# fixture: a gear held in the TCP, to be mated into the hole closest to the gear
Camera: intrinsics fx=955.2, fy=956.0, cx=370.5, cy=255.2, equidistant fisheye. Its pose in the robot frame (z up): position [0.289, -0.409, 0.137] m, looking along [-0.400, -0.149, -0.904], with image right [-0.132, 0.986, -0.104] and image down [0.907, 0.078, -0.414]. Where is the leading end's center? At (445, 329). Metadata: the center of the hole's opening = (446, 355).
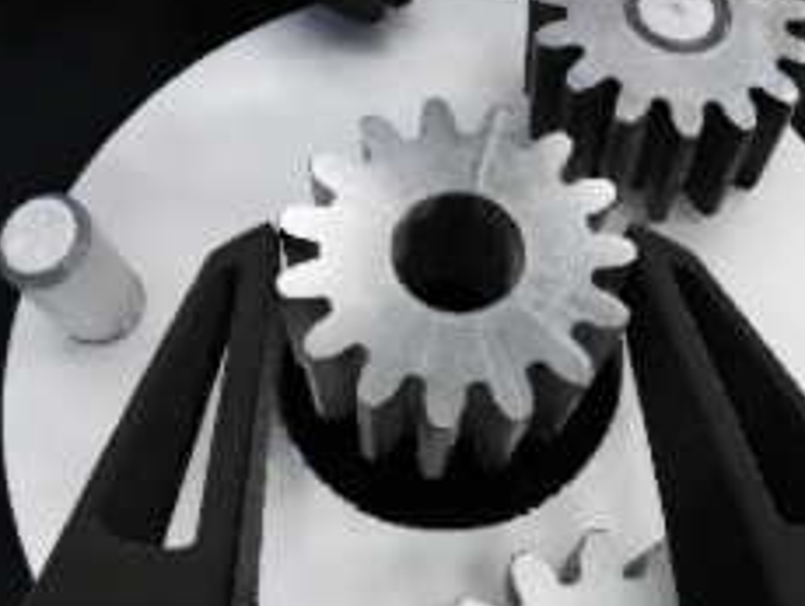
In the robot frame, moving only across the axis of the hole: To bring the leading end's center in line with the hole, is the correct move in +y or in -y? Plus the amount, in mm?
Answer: +y, 0.3 mm
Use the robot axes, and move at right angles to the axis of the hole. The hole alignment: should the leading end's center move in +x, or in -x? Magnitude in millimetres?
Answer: +x, 2.5 mm
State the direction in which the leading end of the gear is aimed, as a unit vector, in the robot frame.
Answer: [0.01, -0.09, -1.00]
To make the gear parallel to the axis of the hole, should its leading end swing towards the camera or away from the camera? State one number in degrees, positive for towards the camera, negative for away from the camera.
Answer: 0
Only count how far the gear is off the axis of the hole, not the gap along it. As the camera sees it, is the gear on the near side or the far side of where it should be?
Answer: the far side
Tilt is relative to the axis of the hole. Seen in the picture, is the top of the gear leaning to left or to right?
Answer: right
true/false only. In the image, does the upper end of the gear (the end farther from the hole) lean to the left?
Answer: false
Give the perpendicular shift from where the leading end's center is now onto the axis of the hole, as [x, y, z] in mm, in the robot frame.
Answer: [2.5, 0.3, 0.0]
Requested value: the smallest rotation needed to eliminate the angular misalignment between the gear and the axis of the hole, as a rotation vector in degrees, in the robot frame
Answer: [5, 1, 0]
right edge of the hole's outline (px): (620, 337)
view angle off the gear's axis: 20 degrees
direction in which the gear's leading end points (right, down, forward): [0.02, 0.42, 0.91]
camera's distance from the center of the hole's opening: 13.6 cm
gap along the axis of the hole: 3.7 mm
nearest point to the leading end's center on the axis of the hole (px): (445, 346)
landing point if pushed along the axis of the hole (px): (446, 338)
